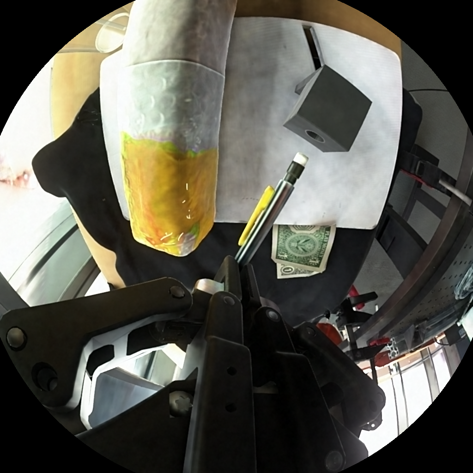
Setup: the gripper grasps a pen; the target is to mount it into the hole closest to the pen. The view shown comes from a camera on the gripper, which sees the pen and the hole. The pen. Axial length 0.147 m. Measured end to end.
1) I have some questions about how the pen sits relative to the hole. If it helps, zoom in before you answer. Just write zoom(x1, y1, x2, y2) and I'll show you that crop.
zoom(240, 110, 340, 210)
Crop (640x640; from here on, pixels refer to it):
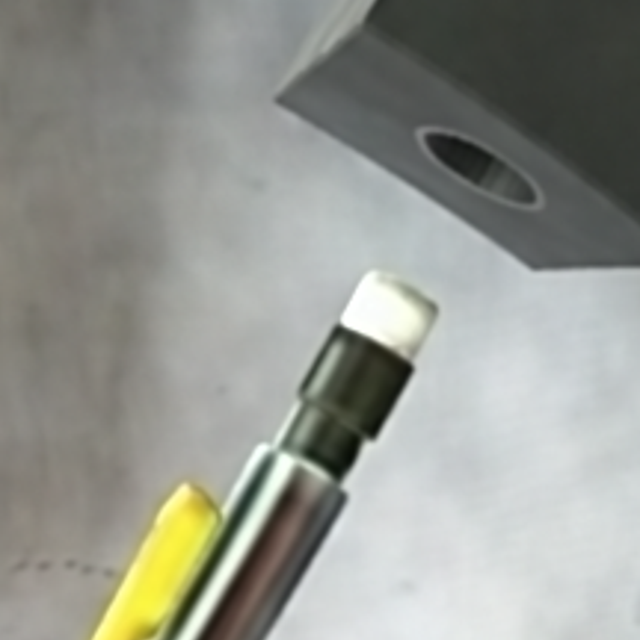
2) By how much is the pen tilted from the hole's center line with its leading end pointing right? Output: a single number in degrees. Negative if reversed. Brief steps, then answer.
Leading end at (406, 289)
30 mm back along its center line: (220, 615)
If it were straight, that would be at (217, 613)
The difference has a component of 2.7 px right
At about 12.67 px/mm, that's 2.7 / 12.67 = 0.2 mm
Its tail end leans asin(0.2 / 30) = 0° that way
Final answer: 0
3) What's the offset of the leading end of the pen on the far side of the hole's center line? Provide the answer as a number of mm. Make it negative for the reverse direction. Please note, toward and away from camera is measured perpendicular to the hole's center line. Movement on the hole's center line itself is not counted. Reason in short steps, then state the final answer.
Leading end at (406, 289), hole at (480, 168)
Gap along the axis ≈ 12.6 mm
Pushed straight in, it lands at (479, 160)
Its miss has a component of 6.8 px toward the camera
Scale that way ≈ 3.71 px/mm
Offset = 6.8 / 3.71 = 1.8 mm
Final answer: -1.8
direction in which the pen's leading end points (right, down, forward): [0.45, -0.81, -0.38]
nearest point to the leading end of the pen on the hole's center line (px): (409, 295)
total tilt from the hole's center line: 1°
